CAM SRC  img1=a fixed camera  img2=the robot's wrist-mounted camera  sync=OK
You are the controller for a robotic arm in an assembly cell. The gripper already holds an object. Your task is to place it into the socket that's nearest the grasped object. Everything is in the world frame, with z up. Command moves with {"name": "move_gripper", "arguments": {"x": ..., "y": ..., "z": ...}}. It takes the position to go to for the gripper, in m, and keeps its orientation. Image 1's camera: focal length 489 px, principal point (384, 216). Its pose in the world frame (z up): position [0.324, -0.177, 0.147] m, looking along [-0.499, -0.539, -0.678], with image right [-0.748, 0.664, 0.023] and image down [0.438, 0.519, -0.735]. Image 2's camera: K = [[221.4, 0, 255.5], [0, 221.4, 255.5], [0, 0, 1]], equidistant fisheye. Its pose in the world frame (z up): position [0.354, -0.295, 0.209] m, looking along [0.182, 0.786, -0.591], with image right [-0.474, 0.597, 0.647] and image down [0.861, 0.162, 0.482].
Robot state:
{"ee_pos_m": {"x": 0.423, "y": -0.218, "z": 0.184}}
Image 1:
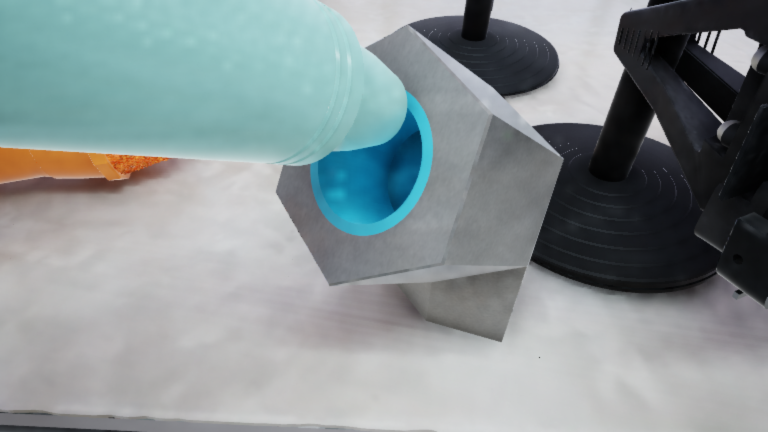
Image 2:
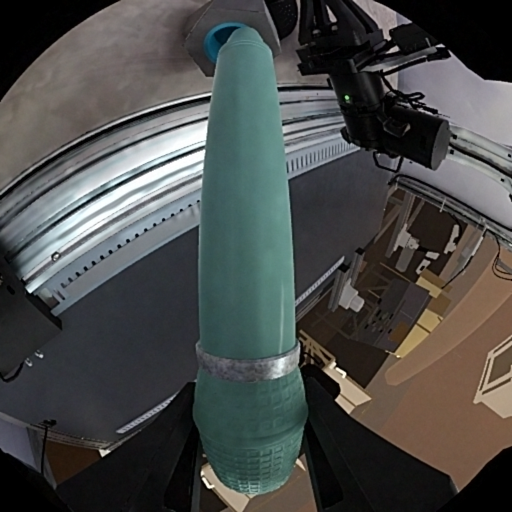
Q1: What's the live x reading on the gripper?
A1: 0.423
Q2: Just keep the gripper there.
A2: {"name": "move_gripper", "arguments": {"x": 0.423, "y": -0.218, "z": 0.184}}
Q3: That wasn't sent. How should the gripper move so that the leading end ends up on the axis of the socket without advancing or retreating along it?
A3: {"name": "move_gripper", "arguments": {"x": 0.430, "y": -0.217, "z": 0.174}}
